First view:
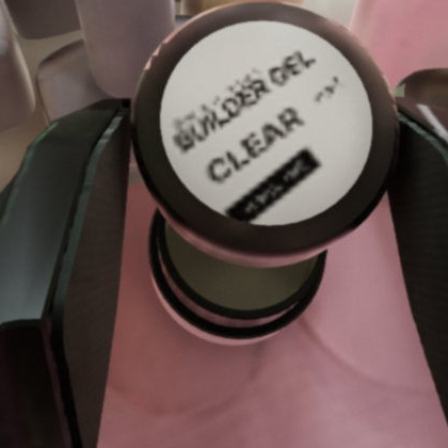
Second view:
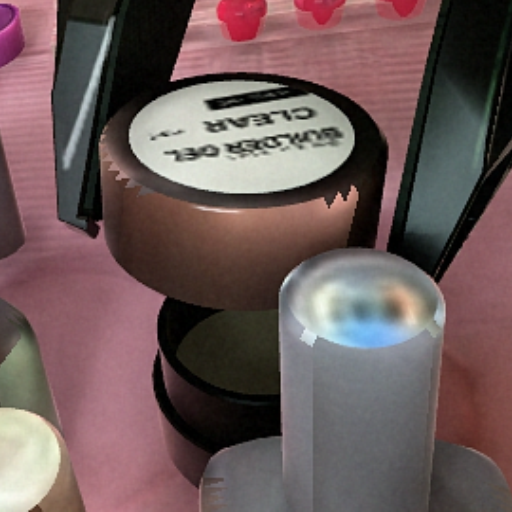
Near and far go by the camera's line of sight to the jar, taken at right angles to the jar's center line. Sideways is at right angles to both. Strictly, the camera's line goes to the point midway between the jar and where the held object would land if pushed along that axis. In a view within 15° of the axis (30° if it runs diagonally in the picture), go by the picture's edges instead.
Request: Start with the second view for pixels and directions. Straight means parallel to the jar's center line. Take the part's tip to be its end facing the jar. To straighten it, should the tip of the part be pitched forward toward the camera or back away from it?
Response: The tip should be pitched back away from the camera.
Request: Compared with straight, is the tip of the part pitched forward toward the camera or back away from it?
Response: The tip is pitched forward toward the camera.
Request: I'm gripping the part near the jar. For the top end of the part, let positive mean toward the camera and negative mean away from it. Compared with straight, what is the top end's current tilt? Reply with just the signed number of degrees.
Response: -5
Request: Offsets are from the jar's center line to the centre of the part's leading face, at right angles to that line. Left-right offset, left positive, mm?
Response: 2 mm
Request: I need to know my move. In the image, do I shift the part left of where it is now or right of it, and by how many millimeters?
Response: Right of it, 2 mm
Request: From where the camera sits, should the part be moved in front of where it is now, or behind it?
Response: behind
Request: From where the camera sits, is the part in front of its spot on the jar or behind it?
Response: in front
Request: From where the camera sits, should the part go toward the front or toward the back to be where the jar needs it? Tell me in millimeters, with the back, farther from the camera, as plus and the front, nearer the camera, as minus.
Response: +6 mm
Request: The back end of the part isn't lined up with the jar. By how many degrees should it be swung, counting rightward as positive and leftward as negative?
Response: -5°
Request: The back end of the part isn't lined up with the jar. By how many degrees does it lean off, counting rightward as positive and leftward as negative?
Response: +5°
